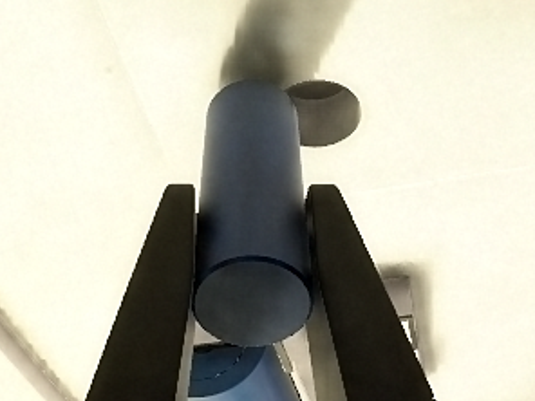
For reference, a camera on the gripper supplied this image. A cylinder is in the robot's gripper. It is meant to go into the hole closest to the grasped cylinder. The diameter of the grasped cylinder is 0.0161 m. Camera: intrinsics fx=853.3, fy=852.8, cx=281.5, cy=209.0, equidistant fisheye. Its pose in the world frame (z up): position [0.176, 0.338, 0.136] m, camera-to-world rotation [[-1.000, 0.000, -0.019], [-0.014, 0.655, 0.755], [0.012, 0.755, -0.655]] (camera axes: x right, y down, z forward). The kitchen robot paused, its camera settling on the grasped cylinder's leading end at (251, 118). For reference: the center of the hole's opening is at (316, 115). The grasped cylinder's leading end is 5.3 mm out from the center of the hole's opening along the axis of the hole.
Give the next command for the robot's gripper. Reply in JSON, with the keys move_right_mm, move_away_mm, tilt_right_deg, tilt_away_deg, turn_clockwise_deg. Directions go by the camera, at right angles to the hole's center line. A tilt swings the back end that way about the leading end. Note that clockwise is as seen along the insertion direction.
{"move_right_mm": 11.7, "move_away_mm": 4.4, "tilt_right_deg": -1, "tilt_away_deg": 13, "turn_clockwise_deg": 0}

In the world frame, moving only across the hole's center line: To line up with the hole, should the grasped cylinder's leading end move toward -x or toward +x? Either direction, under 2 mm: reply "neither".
-x

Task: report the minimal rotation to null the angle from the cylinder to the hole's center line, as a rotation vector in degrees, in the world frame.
[-13, 1, 0]

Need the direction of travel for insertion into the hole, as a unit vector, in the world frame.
[0.00, 0.00, -1.00]

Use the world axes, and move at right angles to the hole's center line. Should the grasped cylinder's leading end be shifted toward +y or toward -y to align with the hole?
+y
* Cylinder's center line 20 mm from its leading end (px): (251, 181)
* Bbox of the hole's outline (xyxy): [270, 80, 361, 147]
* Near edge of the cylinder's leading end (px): (249, 78)
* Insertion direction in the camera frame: [-0.01, -0.76, 0.66]
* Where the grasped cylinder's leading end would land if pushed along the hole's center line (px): (252, 98)
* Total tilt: 13 degrees
